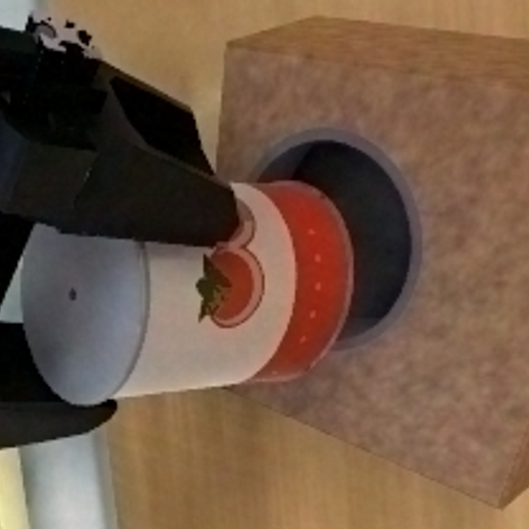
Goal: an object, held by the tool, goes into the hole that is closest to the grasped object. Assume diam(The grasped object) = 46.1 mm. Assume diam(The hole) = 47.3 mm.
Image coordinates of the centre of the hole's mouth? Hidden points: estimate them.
(320, 246)
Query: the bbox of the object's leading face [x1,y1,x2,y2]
[211, 181, 354, 382]
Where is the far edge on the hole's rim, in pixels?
(251, 281)
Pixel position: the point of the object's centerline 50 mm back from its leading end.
(109, 293)
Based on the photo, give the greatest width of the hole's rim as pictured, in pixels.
201 px
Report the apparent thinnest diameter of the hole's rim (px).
168 px
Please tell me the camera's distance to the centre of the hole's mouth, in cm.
24.1 cm
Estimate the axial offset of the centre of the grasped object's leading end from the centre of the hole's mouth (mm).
13.7 mm
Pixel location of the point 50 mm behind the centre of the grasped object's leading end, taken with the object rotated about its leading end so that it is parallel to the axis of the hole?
(133, 358)
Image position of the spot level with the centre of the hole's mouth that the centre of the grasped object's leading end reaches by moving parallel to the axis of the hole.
(310, 267)
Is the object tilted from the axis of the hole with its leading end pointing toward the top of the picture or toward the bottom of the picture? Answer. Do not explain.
down
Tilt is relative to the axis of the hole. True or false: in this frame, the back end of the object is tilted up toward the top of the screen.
True
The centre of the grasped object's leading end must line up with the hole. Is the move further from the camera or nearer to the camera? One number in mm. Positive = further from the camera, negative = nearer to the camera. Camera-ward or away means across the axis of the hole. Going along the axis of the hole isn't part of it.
-4.9
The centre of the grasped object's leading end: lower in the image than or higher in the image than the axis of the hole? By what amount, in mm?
lower, 3.5 mm
